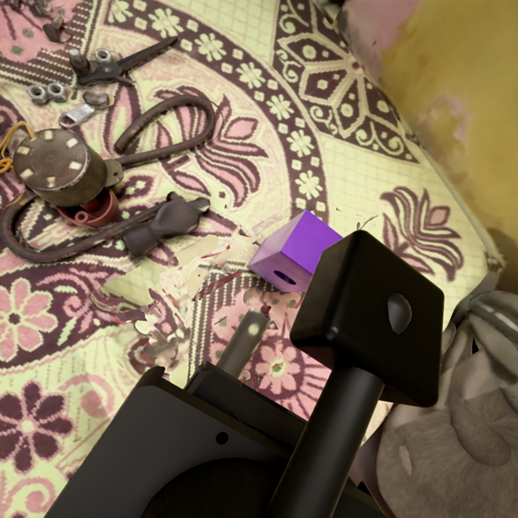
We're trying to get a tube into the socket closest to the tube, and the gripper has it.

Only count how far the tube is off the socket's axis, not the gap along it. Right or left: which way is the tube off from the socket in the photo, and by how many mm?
Left, 1.6 mm
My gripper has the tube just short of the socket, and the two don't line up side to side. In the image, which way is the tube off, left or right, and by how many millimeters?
Left, 1.6 mm
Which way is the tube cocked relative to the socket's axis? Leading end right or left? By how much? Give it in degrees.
left, 1 deg
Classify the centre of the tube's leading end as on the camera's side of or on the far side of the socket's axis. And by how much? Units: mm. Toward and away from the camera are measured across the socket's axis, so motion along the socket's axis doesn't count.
Hard to tell from this view: probably between 6.0 mm to the camera's side and 8.0 mm to the far side. I'd look again from closer, or from another side.
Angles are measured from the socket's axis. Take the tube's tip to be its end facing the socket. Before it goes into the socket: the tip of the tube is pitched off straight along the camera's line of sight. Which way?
Away from the lens
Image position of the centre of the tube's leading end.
[261, 312]
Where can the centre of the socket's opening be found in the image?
[284, 277]
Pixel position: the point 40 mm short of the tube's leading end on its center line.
[233, 361]
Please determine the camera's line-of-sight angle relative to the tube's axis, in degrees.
81 deg
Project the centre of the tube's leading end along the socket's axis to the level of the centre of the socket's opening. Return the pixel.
[282, 277]
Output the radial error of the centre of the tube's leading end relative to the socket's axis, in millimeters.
2.5 mm
